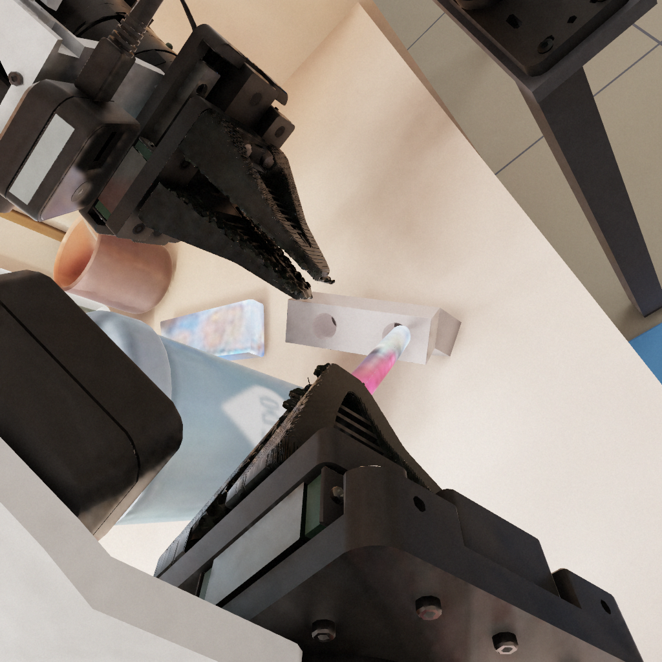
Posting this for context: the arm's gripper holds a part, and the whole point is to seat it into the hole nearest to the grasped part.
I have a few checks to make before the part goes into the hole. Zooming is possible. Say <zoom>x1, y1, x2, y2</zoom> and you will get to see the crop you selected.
<zoom>350, 280, 450, 380</zoom>
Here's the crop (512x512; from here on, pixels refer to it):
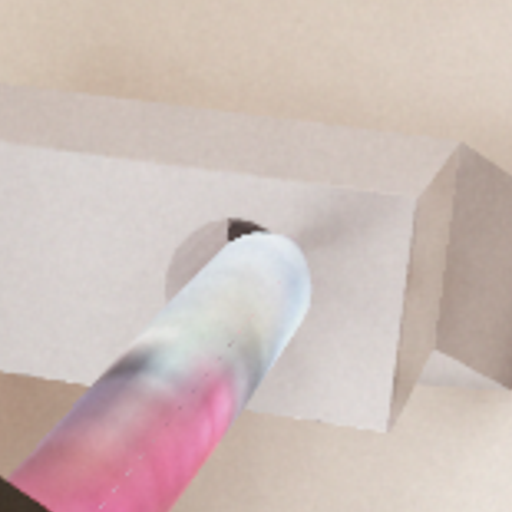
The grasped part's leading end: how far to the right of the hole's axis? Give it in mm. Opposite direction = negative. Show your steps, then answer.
Leading end at [286, 255], hole at [231, 290]
Gap along the axis ≈ 4.0 mm
Pushed straight in, it lands at [292, 249]
Its miss has a component of 59.5 px to the right
Scale that way ≈ 9.55 px/mm
Offset = 59.5 / 9.55 = 6.2 mm
Answer: 6.2
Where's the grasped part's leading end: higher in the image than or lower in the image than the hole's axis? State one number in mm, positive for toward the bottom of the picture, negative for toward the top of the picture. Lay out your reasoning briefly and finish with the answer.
Leading end at [286, 255], hole at [231, 290]
Gap along the axis ≈ 4.0 mm
Pushed straight in, it lands at [292, 249]
Its miss has a component of 45.0 px toward the top of the picture
Scale that way ≈ 9.42 px/mm
Offset = 45.0 / 9.42 = 4.8 mm
Answer: -4.8
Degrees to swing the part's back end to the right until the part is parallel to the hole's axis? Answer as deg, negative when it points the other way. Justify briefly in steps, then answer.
Leading end at [286, 255]
50 mm back along its center line: [154, 418]
If it were straight, that would be at [189, 359]
The difference has a component of 35.4 px to the left
At about 11.72 px/mm, that's 35.4 / 11.72 = 3.0 mm
Its back end leans asin(3.0 / 50) = 3° that way, so its leading end points to the right
Answer: 3
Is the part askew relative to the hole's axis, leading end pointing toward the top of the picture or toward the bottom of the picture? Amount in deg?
6 degrees up
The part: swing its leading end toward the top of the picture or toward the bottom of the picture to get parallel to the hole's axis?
down
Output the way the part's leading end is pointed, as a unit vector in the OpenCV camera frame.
[0.36, -0.28, 0.89]
